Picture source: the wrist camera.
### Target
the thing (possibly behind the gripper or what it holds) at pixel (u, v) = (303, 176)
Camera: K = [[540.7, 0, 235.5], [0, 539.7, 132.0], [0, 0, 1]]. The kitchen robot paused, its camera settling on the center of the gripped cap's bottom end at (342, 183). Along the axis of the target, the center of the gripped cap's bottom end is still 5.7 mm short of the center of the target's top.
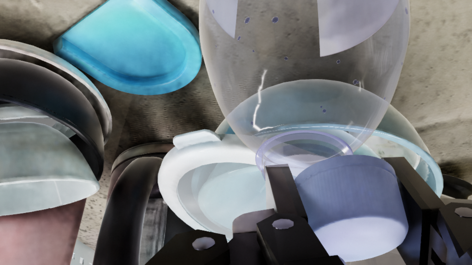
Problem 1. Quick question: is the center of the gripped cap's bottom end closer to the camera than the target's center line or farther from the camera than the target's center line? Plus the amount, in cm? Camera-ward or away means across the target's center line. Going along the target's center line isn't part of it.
closer, 0.51 cm
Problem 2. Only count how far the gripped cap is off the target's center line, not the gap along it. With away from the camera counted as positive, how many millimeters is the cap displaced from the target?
-5.1 mm
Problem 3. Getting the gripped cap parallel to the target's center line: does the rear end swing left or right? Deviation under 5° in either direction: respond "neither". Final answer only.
left
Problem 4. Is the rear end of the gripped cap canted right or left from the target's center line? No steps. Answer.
right
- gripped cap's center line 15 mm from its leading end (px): (352, 229)
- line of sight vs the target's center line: 59°
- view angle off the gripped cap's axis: 60°
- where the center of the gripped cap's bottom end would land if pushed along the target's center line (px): (341, 166)
